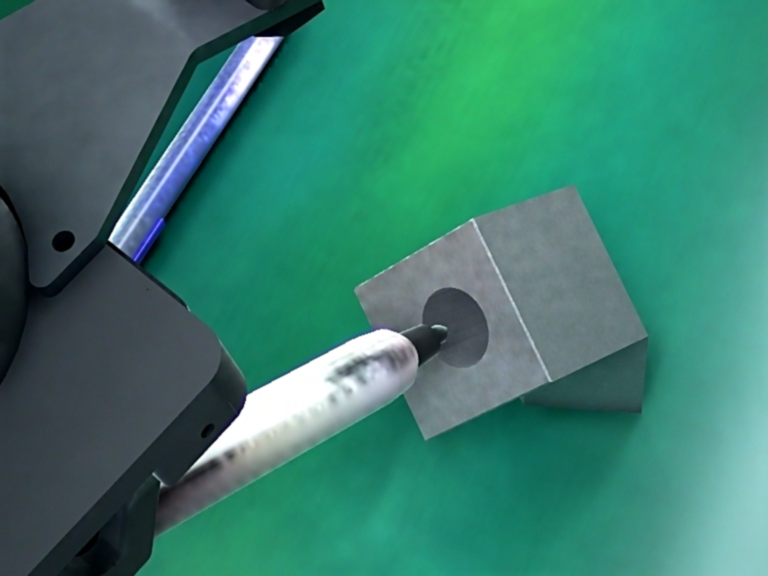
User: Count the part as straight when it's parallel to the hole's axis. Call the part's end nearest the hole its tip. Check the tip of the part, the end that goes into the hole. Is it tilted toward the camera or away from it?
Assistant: Toward the camera
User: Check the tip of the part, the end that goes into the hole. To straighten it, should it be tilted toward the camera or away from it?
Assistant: Away from it
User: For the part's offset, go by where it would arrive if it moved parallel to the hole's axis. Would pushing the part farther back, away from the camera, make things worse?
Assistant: No
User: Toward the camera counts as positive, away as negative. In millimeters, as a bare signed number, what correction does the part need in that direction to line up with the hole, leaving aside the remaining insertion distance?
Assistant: -2.6
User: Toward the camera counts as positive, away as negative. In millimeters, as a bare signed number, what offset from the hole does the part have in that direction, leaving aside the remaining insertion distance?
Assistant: 2.6
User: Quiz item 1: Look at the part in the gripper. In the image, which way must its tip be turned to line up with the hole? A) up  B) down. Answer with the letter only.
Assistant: B
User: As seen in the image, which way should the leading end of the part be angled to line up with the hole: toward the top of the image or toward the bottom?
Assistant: bottom
